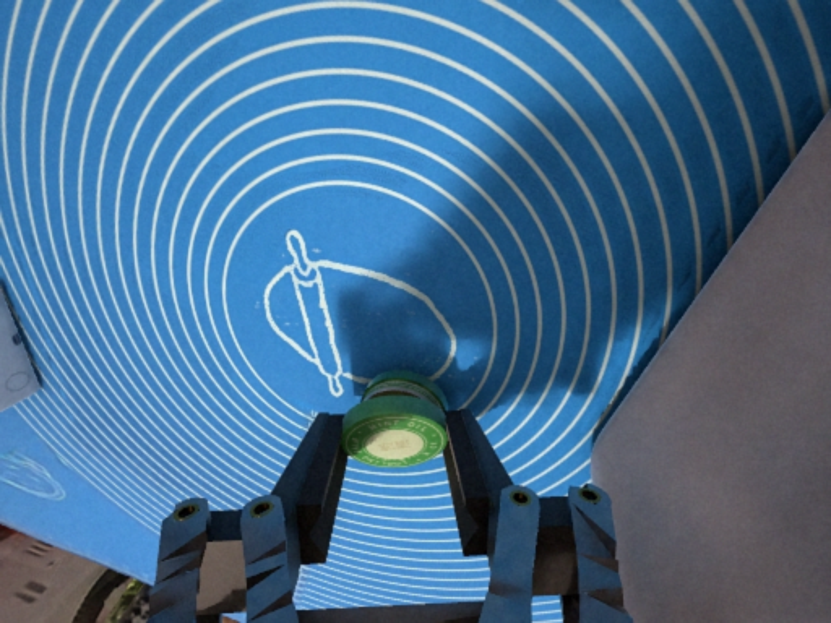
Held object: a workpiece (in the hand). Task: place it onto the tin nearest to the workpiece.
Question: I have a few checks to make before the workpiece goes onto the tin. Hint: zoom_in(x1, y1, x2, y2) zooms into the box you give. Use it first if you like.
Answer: zoom_in(320, 300, 540, 520)
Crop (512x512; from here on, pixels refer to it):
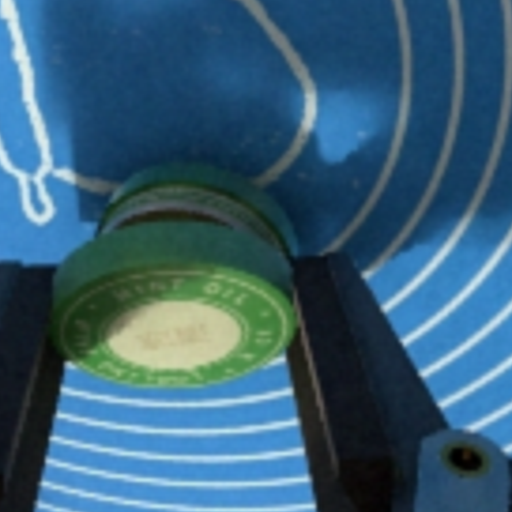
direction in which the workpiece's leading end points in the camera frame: [-0.04, -0.66, 0.75]
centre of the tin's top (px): (185, 286)
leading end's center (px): (174, 292)
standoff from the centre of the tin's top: 11.0 mm
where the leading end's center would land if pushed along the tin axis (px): (187, 255)
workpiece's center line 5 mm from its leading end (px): (174, 316)
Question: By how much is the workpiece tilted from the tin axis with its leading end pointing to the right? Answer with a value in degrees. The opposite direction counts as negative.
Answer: -17
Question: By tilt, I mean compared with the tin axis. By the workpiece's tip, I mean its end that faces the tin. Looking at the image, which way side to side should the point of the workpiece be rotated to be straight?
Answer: Right
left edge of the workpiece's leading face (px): (51, 283)
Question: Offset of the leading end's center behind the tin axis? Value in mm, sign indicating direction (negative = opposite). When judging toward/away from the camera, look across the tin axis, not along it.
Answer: -8.1
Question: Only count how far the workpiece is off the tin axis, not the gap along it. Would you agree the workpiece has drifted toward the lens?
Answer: Yes
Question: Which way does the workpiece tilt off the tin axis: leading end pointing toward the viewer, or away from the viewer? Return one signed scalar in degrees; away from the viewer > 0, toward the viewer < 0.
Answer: -13
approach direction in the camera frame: [0.19, -0.42, 0.89]
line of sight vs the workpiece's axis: 59°
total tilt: 21°
